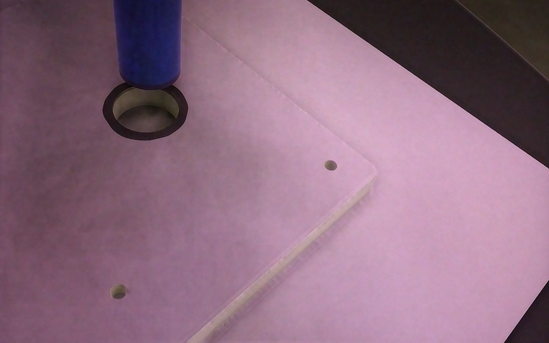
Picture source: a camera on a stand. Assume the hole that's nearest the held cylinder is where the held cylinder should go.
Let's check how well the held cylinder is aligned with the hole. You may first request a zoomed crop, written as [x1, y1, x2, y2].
[60, 0, 260, 200]
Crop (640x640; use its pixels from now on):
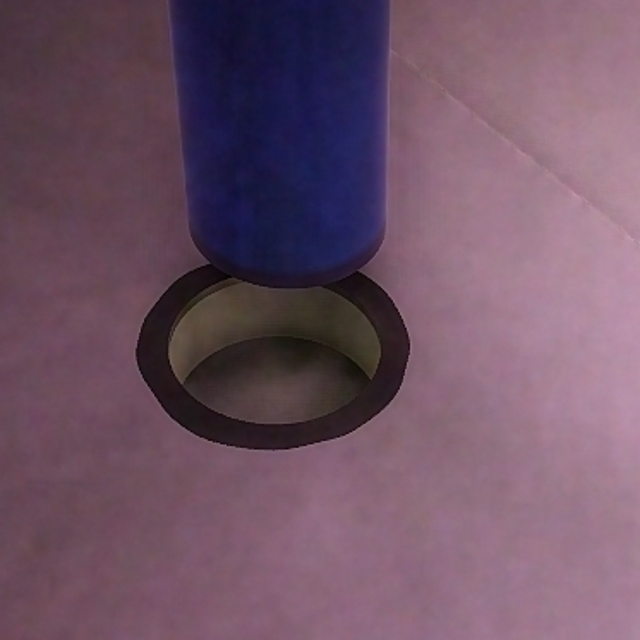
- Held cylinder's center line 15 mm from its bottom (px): (282, 79)
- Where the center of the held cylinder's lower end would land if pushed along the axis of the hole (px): (289, 269)
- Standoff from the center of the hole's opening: 5.2 mm
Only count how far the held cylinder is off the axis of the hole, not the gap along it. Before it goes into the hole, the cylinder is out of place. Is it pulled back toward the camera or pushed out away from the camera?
Pushed out
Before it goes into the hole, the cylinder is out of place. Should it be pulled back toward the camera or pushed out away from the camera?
Pulled back
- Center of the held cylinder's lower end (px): (288, 223)
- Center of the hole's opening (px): (275, 345)
